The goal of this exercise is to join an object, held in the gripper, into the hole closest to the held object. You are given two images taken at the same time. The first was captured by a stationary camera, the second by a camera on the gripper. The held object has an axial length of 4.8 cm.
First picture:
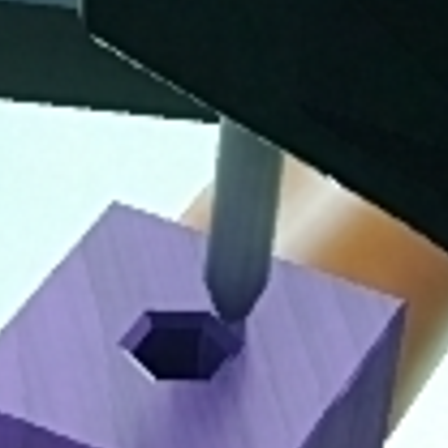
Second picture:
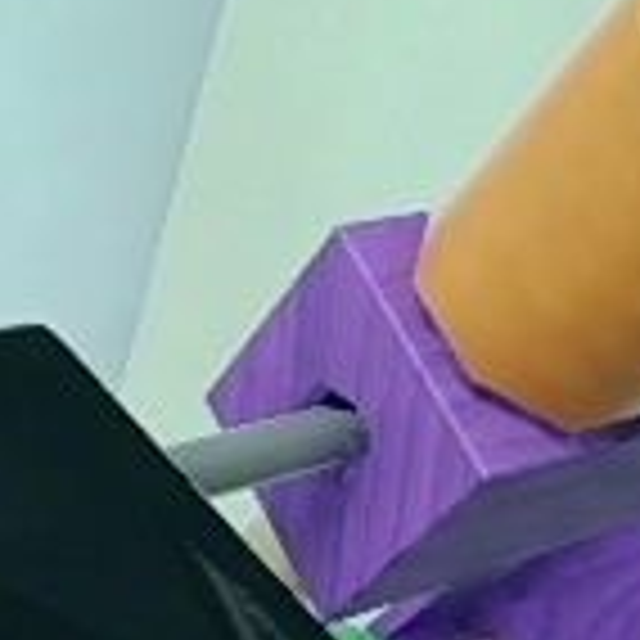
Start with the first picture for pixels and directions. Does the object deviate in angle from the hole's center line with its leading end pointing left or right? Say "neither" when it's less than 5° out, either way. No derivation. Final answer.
neither

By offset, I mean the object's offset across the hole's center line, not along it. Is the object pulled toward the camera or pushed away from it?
pushed

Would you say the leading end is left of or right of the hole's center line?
right

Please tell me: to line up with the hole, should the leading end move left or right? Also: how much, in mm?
3.1 mm left

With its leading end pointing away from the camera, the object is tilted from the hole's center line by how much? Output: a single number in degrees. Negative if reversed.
0

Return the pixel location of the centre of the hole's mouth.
[180, 345]

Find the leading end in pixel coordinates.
[232, 314]

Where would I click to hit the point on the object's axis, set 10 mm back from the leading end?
[246, 195]

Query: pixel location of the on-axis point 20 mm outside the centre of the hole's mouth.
[205, 96]

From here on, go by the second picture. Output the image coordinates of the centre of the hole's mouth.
[328, 434]

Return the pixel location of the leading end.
[360, 427]

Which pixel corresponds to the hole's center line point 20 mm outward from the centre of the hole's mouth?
[108, 489]

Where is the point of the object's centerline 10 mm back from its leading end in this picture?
[253, 455]

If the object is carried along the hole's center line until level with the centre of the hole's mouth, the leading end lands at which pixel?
[365, 426]

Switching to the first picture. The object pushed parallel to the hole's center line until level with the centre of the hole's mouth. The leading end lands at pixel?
[231, 320]

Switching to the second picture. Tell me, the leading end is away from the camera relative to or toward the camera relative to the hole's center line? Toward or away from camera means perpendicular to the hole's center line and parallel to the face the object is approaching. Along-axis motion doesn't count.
toward
